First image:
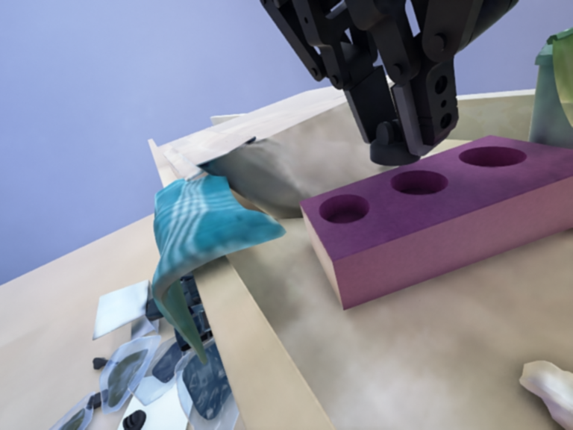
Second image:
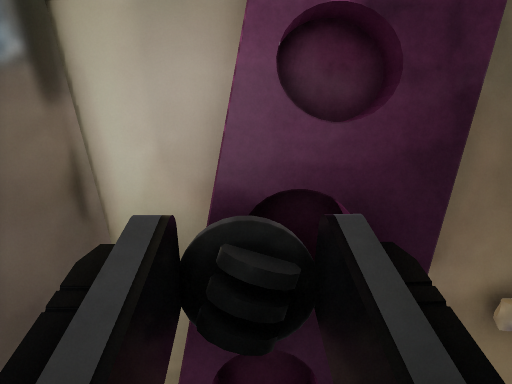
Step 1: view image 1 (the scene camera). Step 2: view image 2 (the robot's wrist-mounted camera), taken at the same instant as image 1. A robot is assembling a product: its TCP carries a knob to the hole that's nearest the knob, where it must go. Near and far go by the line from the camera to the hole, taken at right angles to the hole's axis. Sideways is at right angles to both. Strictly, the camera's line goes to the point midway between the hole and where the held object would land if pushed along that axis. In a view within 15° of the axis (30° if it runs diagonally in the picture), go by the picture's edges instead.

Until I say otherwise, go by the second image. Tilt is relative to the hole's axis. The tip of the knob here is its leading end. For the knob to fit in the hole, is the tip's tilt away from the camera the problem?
Yes
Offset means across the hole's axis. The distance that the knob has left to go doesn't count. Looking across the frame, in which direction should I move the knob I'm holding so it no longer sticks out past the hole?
To the right.
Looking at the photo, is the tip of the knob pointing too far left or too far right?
It's pointing too far left.
